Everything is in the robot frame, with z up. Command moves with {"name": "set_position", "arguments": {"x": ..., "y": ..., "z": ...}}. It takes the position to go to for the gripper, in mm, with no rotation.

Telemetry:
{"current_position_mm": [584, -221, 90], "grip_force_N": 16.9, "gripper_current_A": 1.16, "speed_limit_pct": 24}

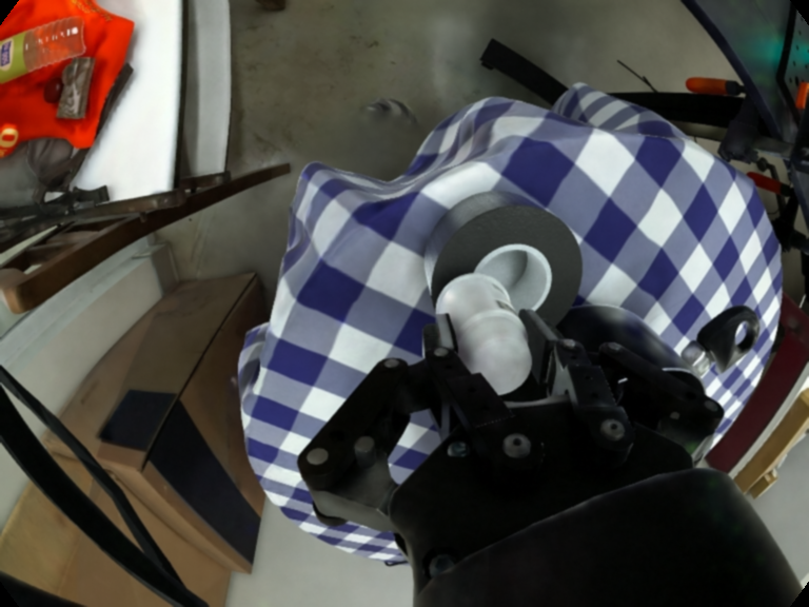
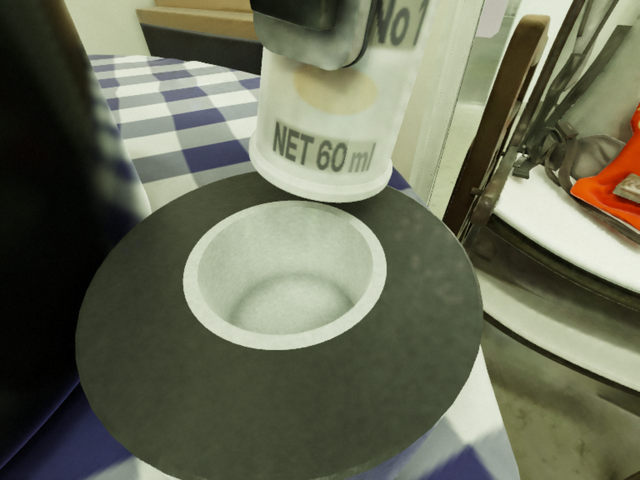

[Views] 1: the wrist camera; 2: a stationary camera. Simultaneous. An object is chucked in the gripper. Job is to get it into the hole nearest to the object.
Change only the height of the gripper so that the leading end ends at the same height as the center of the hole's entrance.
{"name": "set_position", "arguments": {"x": 584, "y": -221, "z": 74}}

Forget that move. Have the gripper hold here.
{"name": "set_position", "arguments": {"x": 584, "y": -221, "z": 90}}
